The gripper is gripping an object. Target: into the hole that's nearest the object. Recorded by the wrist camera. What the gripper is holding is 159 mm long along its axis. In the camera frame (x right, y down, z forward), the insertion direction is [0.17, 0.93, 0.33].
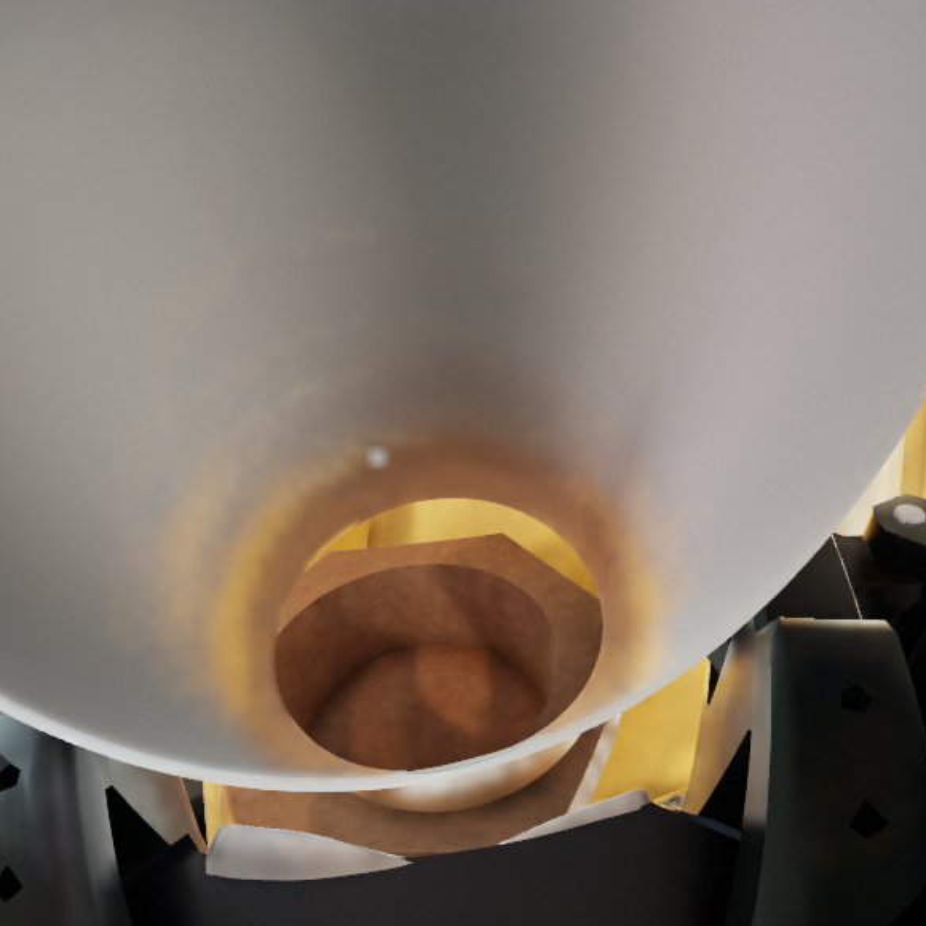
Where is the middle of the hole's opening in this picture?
(403, 657)

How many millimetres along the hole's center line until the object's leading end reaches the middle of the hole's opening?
15.6 mm

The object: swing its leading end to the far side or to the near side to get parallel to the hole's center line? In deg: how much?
Near side, 22.6°

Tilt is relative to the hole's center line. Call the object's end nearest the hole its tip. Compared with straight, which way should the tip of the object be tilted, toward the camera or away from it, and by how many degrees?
Toward the camera, 22.6°

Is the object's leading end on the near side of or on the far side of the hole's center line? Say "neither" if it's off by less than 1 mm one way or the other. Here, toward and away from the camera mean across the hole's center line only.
Near side

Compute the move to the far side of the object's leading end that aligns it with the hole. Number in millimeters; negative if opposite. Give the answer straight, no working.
10.7

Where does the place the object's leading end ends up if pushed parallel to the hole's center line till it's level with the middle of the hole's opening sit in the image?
(446, 679)

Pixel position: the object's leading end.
(437, 637)

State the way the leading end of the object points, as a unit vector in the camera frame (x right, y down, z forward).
[0.15, 0.72, 0.67]

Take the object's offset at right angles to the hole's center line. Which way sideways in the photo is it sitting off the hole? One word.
right

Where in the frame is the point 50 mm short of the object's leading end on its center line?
(401, 502)

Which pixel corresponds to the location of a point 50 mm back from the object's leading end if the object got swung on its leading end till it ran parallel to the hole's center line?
(395, 425)
